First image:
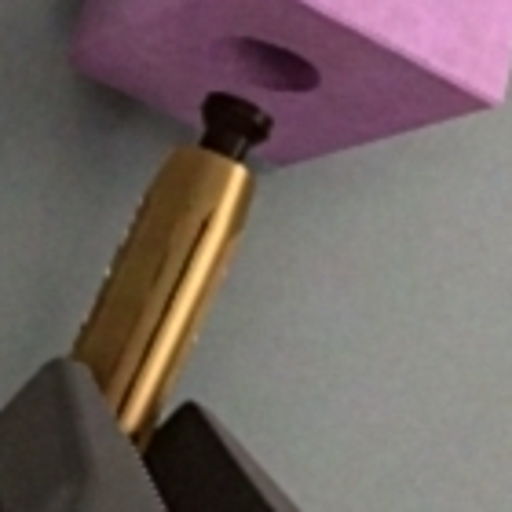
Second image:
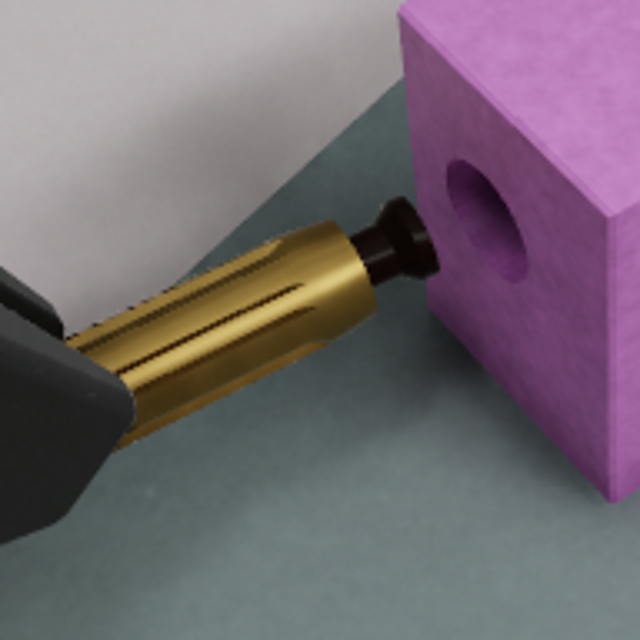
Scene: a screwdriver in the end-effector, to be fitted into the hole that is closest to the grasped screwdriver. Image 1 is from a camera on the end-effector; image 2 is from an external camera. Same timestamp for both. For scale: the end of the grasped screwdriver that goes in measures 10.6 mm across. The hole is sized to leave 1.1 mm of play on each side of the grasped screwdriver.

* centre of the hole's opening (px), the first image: [262, 65]
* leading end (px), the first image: [240, 109]
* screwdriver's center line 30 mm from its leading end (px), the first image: [119, 374]
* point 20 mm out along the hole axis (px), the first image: [208, 242]
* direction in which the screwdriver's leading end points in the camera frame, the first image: [0.42, -0.86, 0.29]
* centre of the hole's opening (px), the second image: [486, 221]
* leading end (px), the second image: [420, 233]
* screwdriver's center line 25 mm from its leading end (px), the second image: [168, 356]
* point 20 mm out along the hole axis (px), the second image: [301, 328]
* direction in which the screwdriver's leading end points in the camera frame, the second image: [0.86, -0.44, 0.27]
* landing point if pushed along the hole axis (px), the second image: [475, 201]
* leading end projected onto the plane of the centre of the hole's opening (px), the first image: [256, 56]
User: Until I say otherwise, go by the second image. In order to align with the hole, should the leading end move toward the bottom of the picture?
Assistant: yes
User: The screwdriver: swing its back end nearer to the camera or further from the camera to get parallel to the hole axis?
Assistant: nearer
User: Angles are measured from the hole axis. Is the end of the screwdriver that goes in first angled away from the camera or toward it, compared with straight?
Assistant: toward
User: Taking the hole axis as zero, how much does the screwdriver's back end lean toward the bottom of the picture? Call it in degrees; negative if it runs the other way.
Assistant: -4
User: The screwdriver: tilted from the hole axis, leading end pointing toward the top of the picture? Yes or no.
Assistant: no
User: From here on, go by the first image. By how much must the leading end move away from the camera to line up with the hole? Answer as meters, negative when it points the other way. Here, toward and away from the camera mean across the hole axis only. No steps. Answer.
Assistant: +0.0019
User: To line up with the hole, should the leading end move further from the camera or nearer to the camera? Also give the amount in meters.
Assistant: further, 0.0019 m
